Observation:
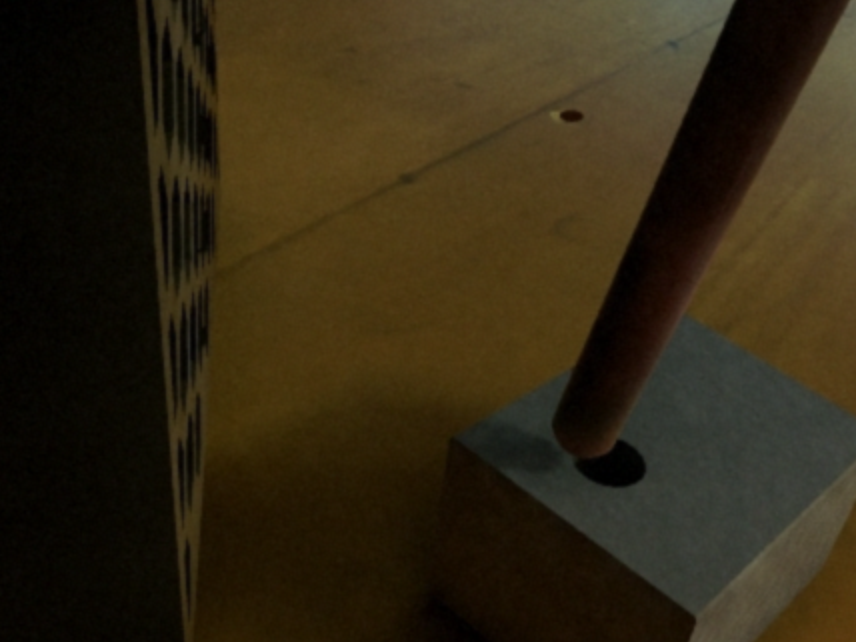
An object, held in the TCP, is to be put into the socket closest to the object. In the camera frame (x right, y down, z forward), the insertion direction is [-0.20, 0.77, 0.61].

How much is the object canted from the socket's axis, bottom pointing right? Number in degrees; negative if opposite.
-8
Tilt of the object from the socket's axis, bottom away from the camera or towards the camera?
away
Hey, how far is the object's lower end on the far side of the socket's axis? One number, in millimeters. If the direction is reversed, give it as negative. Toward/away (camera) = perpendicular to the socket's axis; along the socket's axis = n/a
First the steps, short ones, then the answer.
Bottom at (579,437), socket at (608,460)
Gap along the axis ≈ 3.8 mm
Pushed straight in, it lands at (574,458)
Its miss has a component of 6.4 px towards the camera
Scale that way ≈ 4.68 px/mm
Offset = 6.4 / 4.68 = 1.4 mm
Final answer: -1.4
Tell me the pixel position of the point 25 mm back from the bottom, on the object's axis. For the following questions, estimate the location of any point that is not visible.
(636,319)
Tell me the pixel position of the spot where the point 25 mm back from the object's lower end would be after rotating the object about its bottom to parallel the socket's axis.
(617,287)
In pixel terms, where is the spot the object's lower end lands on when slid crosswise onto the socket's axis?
(614,440)
